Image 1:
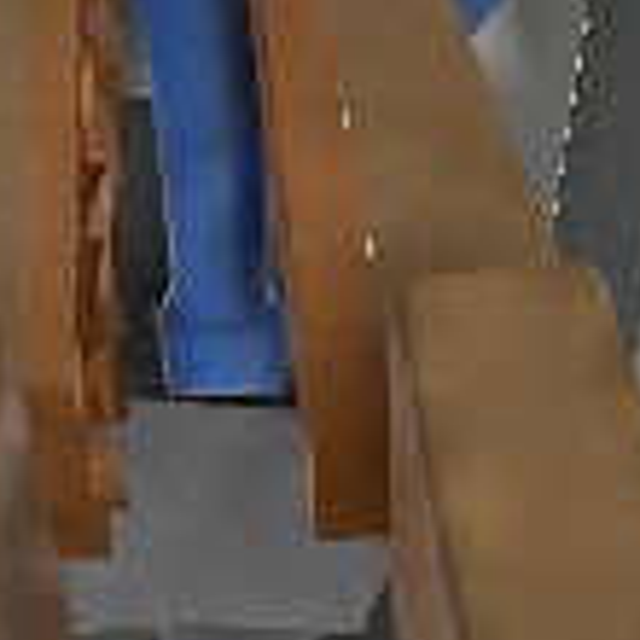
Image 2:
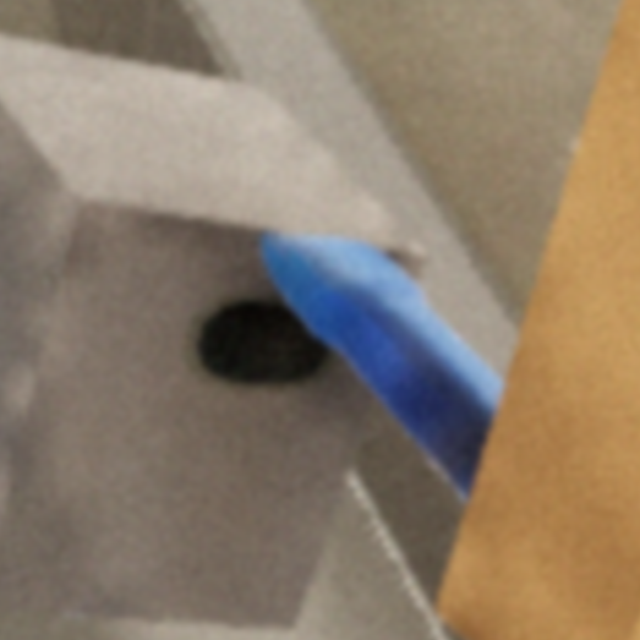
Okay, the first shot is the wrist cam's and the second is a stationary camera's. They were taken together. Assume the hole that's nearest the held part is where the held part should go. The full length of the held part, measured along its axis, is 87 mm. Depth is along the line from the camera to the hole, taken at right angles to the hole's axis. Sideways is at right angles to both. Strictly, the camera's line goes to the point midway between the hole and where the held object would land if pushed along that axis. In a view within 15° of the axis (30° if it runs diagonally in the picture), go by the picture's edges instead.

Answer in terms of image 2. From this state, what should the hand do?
Tilt the held part's tail end 13° towards the camera, pivoting on its leading end. Shift the held part 6 mm left and 5 mm away from the camera. Then push it straight in.
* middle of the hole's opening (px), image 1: (213, 315)
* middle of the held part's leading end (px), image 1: (230, 392)
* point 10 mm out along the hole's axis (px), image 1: (232, 225)
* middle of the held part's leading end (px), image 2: (303, 242)
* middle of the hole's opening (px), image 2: (265, 344)
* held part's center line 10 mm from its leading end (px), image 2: (391, 332)
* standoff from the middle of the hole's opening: 2 mm
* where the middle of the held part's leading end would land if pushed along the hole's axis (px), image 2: (291, 228)
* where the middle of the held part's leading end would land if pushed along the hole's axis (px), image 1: (226, 410)
